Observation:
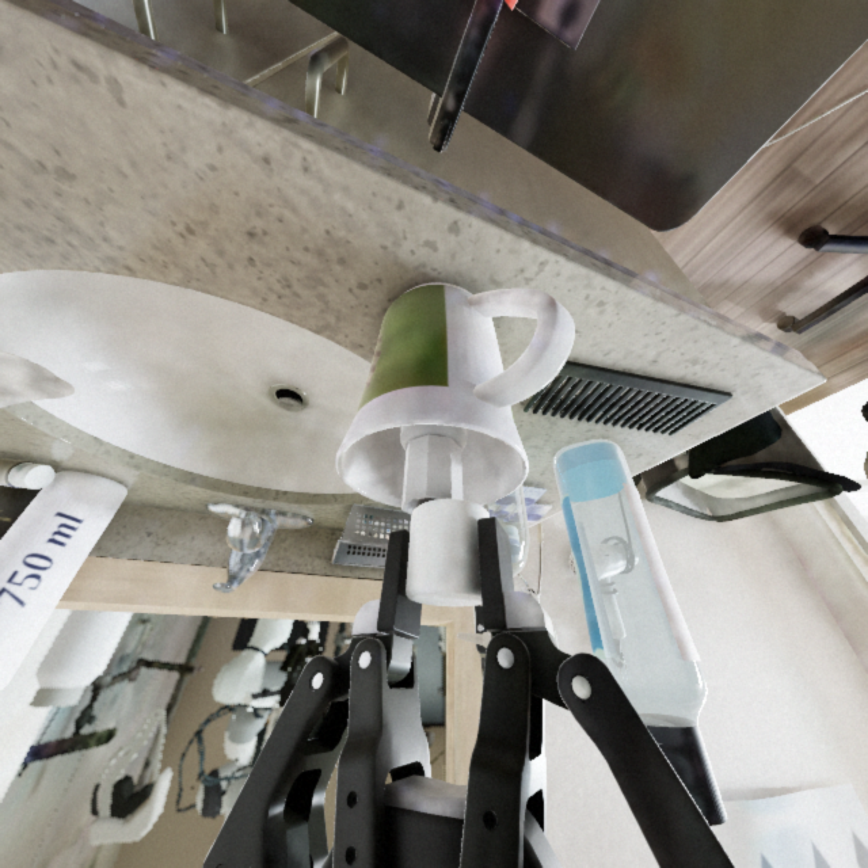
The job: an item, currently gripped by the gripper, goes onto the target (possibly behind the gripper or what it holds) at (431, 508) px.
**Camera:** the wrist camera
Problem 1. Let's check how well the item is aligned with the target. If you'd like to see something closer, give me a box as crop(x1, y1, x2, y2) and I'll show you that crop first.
crop(370, 450, 570, 650)
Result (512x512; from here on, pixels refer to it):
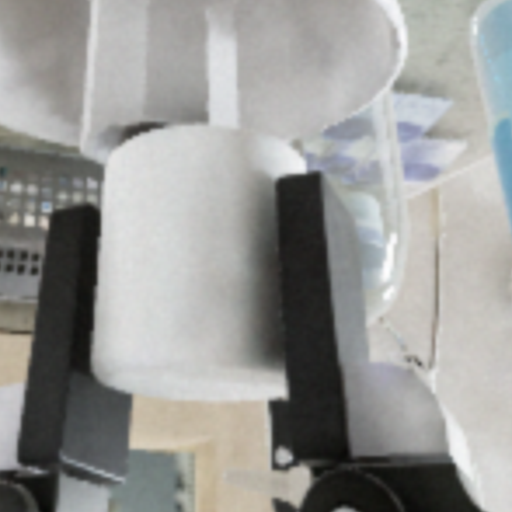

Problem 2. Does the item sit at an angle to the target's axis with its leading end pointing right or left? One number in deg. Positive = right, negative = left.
1.0

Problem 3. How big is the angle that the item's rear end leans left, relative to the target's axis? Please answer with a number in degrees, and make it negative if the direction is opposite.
1.0
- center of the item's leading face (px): (205, 163)
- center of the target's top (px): (158, 149)
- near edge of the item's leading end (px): (208, 120)
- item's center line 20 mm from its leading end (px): (205, 284)
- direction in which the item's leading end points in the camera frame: [0.04, -0.80, 0.60]
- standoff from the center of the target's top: 4.2 mm
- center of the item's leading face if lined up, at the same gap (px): (158, 172)
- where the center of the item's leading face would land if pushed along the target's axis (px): (205, 140)
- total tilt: 2.7 deg
